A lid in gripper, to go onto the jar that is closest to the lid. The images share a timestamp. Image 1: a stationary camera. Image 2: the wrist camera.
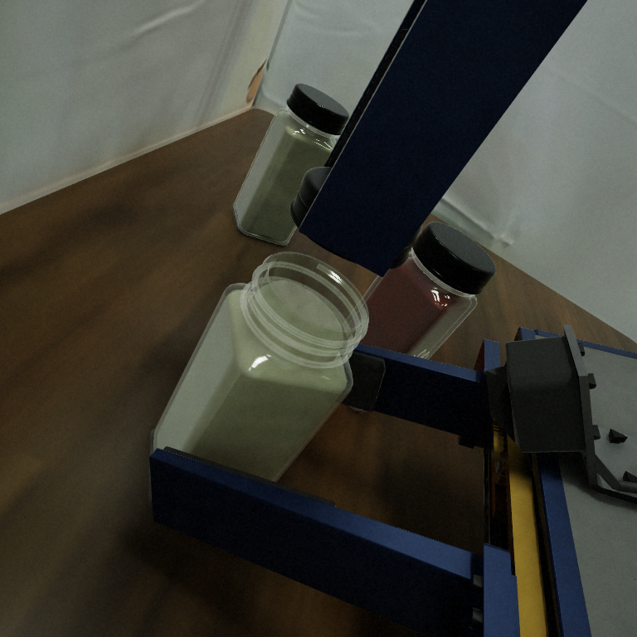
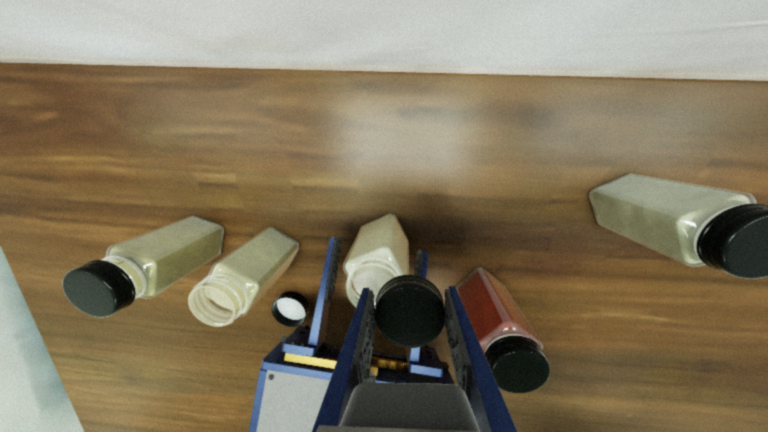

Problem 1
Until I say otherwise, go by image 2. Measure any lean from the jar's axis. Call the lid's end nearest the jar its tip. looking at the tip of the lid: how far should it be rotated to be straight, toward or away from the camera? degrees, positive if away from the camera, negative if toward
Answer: -7°

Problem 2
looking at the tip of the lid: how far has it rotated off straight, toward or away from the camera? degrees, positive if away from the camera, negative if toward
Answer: +7°

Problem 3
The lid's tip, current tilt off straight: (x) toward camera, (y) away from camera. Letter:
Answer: y

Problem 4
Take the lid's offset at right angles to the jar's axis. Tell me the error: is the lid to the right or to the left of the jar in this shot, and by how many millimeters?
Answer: To the right, 24 millimeters

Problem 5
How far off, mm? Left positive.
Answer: -24 mm

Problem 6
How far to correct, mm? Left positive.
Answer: 24 mm
